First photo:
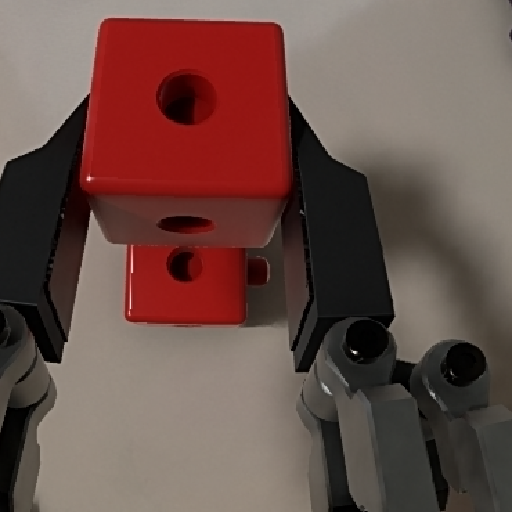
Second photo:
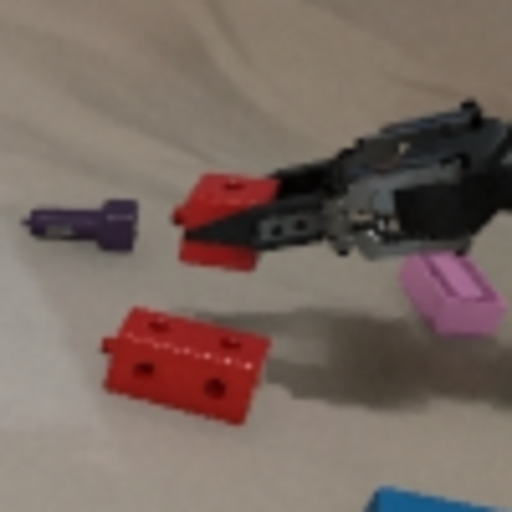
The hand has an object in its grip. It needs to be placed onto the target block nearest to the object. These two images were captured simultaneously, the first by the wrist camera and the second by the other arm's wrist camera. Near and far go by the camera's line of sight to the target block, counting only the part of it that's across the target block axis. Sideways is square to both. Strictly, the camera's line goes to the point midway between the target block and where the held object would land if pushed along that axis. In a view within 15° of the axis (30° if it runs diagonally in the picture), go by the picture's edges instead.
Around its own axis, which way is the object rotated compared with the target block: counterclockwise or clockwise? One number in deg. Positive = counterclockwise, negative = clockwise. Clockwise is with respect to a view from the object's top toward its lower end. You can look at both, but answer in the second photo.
0
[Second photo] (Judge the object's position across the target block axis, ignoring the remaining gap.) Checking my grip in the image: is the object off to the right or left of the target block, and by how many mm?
Right, 3.0 mm
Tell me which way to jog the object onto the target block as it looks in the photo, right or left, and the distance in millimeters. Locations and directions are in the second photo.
Left, 3.0 millimeters
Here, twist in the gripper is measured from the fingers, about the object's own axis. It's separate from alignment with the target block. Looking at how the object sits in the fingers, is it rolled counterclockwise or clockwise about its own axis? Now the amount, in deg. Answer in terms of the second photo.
1° counterclockwise
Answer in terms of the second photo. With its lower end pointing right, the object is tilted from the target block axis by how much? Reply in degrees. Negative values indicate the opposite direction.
6
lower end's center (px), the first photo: x=188, y=173
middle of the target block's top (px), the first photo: x=188, y=205
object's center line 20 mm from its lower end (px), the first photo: x=188, y=134
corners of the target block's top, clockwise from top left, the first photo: x=137, y=96, x=244, y=99, x=246, y=322, x=125, y=319
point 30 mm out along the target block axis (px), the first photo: x=188, y=177
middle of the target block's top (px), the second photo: x=194, y=334
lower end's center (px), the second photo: x=222, y=255
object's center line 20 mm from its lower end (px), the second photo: x=228, y=216
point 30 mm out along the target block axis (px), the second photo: x=209, y=280
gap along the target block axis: 44.2 mm
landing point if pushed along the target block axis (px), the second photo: x=200, y=335
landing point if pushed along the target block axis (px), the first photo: x=188, y=215
